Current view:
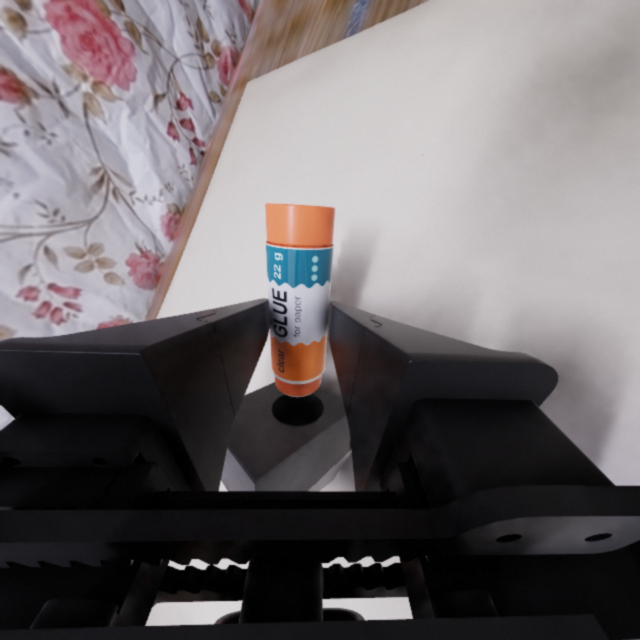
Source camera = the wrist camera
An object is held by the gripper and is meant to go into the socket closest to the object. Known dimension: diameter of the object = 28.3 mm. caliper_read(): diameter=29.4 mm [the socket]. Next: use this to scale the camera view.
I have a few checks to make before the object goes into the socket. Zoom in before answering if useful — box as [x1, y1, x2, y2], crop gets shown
[100, 180, 450, 530]
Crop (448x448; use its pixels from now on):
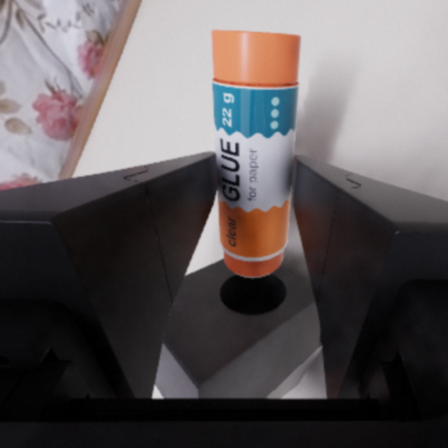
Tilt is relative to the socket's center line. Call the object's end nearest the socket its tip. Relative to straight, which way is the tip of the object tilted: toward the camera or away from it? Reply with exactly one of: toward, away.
away
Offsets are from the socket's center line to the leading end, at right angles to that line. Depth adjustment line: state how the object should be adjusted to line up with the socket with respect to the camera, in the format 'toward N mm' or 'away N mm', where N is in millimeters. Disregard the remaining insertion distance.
toward 2.0 mm
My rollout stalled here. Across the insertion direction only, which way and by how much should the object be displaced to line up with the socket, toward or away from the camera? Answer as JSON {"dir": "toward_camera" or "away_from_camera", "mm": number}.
{"dir": "toward_camera", "mm": 2.0}
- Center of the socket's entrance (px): (253, 290)
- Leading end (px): (253, 259)
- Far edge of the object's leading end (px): (254, 243)
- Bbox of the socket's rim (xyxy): [220, 270, 286, 314]
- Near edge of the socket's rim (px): (253, 314)
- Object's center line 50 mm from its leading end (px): (255, 152)
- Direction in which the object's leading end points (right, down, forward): [-0.05, 0.90, 0.43]
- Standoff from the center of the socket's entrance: 14.4 mm
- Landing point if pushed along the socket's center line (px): (253, 287)
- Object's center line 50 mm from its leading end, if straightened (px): (256, 147)
